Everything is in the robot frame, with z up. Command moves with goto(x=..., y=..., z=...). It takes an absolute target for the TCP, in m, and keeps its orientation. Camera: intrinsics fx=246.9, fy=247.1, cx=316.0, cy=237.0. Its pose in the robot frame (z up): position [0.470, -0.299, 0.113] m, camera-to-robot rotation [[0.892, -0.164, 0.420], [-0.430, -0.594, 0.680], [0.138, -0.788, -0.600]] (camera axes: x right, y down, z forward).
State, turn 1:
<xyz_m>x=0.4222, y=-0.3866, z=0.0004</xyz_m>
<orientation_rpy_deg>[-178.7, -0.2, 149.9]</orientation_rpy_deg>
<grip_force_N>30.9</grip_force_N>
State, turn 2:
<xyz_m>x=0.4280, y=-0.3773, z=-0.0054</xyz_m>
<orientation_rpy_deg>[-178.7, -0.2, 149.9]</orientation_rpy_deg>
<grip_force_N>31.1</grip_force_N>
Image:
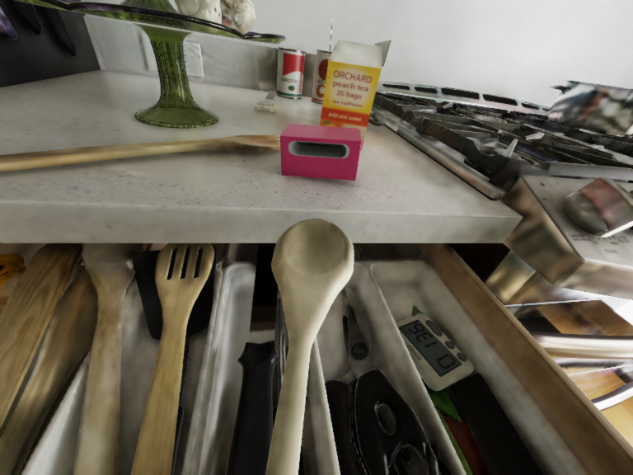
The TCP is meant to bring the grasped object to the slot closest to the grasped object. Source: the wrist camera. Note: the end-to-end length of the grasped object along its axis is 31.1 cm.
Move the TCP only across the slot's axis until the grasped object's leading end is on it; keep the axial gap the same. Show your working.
Now at x=0.4280, y=-0.3773, z=-0.0054
Move by x=-0.0085, y=0.0049, z=0.0309
x: 0.4280 - 0.0085 = 0.4195
y: -0.3773 + 0.0049 = -0.3724
z: -0.0054 + 0.0309 = 0.0255
Final answer: goto(x=0.4195, y=-0.3724, z=0.0255)
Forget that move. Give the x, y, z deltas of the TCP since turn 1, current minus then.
x=0.0058, y=0.0093, z=-0.0058
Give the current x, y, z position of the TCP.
x=0.4280, y=-0.3773, z=-0.0054
